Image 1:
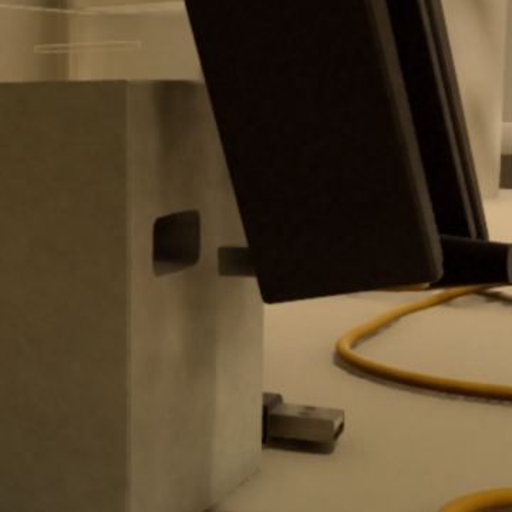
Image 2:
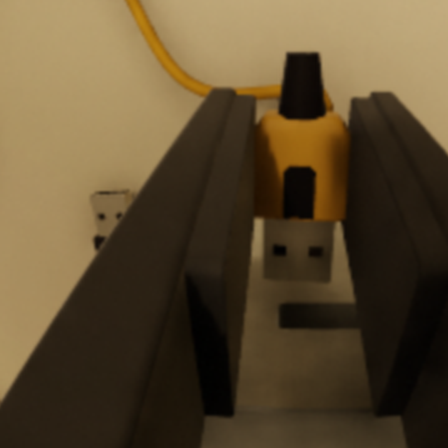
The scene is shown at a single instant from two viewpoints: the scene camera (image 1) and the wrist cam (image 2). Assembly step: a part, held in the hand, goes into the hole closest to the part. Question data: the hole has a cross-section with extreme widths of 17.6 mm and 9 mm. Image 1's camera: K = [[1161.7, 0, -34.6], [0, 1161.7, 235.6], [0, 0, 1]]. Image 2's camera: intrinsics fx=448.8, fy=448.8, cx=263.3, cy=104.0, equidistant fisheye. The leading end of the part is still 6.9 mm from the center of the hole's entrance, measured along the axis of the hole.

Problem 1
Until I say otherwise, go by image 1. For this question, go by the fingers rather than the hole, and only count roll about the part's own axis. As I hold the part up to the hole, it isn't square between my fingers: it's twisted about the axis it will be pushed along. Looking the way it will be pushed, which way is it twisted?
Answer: Clockwise
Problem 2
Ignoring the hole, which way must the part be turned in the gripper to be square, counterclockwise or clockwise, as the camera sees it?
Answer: It must be turned counterclockwise in the gripper.
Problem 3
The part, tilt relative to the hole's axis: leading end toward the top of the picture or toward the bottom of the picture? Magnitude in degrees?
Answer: Down, 3°
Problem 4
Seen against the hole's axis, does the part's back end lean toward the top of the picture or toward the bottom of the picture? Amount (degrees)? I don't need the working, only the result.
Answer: Up, 3°
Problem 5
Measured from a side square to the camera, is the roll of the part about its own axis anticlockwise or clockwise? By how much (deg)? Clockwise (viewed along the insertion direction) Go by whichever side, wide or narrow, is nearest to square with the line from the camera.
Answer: Anticlockwise, 6°
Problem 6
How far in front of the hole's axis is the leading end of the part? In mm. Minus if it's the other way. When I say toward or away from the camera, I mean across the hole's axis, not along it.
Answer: -5.6
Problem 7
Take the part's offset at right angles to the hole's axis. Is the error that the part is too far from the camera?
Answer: Yes
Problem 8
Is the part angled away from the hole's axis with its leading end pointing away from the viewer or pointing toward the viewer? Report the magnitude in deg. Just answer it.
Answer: Away, 2°
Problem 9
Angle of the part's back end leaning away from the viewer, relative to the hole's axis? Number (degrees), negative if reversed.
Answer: -2
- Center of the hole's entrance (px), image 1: (177, 242)
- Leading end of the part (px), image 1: (233, 258)
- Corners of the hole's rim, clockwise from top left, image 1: (152, 218), (200, 207), (199, 264), (152, 279)
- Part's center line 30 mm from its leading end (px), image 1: (439, 261)
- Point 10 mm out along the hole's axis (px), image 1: (240, 246)
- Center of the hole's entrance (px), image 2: (325, 315)
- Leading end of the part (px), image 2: (297, 275)
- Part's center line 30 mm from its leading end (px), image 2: (302, 109)
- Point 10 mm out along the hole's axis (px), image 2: (327, 267)
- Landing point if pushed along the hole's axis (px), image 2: (297, 307)
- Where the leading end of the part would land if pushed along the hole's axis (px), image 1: (191, 255)
